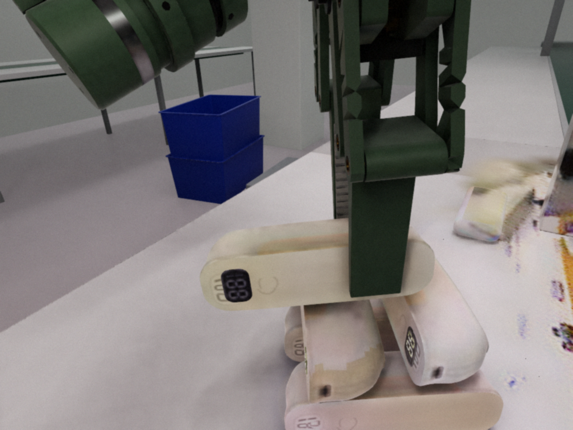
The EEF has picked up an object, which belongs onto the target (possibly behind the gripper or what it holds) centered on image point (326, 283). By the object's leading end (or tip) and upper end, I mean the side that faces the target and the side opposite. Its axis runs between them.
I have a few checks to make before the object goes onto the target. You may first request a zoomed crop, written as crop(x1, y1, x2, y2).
crop(110, 110, 430, 430)
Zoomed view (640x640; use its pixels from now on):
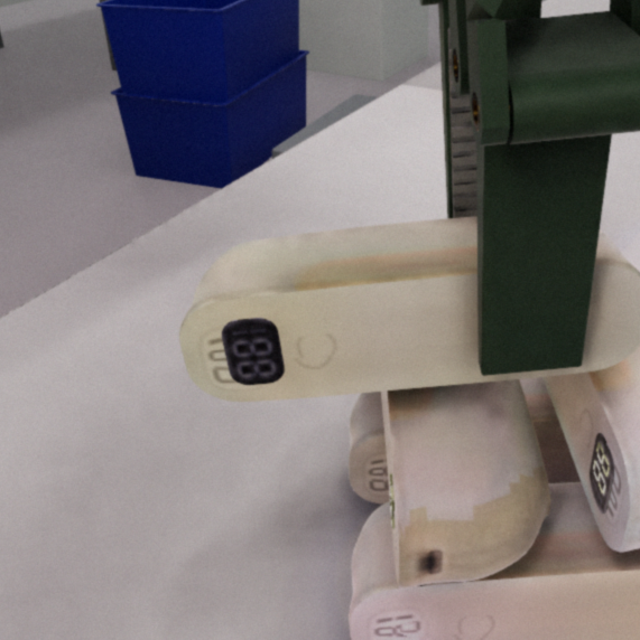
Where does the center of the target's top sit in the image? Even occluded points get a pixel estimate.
[432, 348]
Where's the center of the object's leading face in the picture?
[411, 354]
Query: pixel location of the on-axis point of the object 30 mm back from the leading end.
[405, 258]
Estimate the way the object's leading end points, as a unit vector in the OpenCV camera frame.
[0.09, 0.88, 0.46]
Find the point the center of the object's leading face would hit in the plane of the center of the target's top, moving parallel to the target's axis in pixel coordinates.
[411, 375]
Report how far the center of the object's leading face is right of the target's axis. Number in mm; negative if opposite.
-6
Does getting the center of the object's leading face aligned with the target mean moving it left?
no
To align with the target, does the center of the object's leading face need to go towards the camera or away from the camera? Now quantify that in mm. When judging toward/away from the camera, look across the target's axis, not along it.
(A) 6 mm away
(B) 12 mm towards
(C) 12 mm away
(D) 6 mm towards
C
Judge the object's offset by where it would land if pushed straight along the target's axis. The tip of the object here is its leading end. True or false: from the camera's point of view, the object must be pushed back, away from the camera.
True
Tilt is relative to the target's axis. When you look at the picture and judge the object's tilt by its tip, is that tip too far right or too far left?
The tip is too far right.
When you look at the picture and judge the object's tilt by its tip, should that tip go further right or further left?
The tip should go further left.
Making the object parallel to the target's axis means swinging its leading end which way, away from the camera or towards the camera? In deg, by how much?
towards, 1 deg
